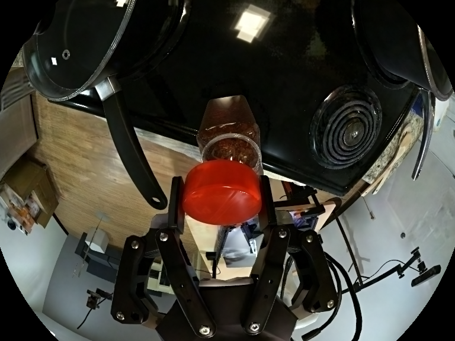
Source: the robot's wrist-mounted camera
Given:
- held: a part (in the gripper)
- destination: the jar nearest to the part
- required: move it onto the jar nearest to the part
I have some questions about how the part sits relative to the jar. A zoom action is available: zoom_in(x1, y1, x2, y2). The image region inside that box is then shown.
zoom_in(160, 120, 290, 250)
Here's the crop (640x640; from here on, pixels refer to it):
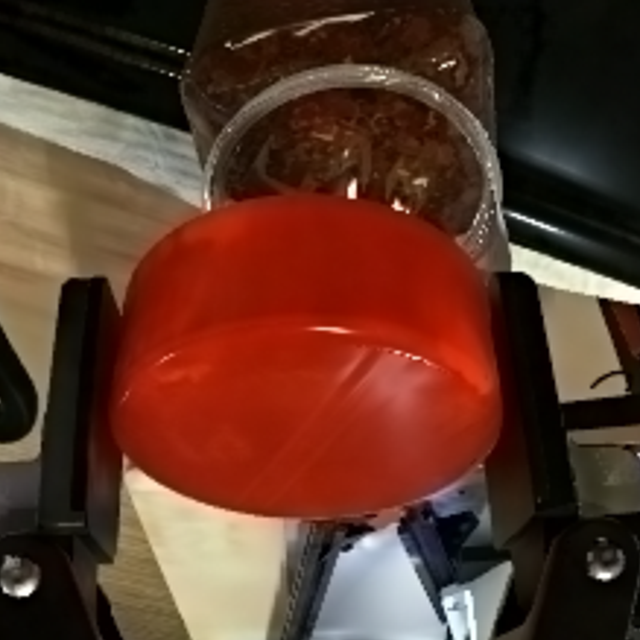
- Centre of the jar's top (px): (355, 282)
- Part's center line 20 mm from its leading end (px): (304, 435)
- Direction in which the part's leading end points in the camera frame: [-0.02, -0.74, 0.67]
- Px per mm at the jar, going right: 6.3
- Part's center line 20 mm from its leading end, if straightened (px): (303, 424)
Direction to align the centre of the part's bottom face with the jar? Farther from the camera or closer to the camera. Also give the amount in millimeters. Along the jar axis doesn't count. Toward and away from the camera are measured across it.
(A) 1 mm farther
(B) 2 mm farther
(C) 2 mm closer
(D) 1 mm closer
C
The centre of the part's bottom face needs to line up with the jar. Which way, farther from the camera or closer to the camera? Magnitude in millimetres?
Closer, 2 mm
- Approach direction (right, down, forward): [-0.01, -0.64, 0.77]
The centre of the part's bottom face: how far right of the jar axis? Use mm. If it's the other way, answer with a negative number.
-8
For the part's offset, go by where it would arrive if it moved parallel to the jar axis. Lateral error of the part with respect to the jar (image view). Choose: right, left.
Left
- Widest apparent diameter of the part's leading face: 362 px
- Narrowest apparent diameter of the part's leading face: 222 px
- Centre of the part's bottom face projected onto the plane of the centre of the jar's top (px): (305, 291)
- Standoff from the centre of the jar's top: 7 mm
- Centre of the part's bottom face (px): (305, 322)
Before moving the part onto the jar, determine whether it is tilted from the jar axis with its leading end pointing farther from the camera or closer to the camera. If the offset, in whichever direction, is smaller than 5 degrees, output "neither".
Closer
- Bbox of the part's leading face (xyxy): [124, 191, 486, 414]
